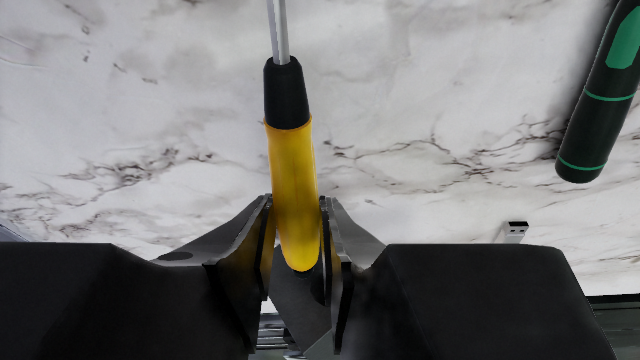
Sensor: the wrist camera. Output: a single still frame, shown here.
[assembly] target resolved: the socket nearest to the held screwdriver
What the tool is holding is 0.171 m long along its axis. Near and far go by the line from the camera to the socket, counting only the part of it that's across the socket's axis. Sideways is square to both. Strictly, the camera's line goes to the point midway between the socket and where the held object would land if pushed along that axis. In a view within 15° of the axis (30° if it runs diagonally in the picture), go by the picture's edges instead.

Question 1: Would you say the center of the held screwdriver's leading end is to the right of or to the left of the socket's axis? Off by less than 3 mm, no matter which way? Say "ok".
Left
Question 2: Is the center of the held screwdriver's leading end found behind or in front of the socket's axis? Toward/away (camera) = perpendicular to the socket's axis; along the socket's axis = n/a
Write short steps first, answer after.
Leading end at (303,272), socket at (330,284)
Gap along the axis ≈ 3.2 mm
Pushed straight in, it lands at (305,274)
Its miss has a component of 23.1 px away from the viewer
Scale that way ≈ 1.58 px/mm
Offset = 23.1 / 1.58 = 14.6 mm
Answer: Behind
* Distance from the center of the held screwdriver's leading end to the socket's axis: 16.9 mm
